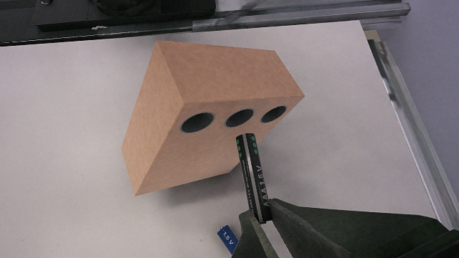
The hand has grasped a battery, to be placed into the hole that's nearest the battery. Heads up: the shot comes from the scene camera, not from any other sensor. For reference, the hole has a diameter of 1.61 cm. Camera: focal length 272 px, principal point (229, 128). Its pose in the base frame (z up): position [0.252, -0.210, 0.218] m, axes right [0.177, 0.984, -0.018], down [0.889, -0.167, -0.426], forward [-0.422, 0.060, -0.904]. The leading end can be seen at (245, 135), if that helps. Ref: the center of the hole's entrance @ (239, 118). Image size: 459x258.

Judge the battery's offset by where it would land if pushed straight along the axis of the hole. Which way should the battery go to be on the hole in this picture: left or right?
right
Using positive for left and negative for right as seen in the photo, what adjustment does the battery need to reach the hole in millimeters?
-2 mm
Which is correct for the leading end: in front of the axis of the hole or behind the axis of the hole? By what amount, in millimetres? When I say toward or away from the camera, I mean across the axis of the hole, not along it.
behind, 2 mm
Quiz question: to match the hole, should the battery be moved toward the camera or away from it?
Toward it
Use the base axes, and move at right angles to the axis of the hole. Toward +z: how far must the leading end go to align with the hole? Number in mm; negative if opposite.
3
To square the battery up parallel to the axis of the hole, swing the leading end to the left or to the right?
left
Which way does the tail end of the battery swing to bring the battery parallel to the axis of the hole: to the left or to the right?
right
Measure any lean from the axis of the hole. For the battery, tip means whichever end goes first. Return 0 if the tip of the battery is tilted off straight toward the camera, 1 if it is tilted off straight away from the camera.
0
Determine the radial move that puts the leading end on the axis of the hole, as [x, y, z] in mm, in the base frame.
[-0.3, 1.1, 2.7]
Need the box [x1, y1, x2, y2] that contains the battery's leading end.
[235, 132, 254, 138]
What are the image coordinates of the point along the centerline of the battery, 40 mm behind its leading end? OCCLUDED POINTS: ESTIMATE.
(260, 214)
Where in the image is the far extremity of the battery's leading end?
(246, 138)
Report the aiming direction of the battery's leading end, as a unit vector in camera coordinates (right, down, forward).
[-0.17, -0.93, 0.32]
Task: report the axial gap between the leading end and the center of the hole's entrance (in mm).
9 mm
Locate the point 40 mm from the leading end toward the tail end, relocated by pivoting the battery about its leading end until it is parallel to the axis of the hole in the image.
(282, 207)
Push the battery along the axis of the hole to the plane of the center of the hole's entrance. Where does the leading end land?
(237, 121)
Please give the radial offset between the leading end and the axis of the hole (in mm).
3 mm
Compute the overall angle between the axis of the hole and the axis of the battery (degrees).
16°
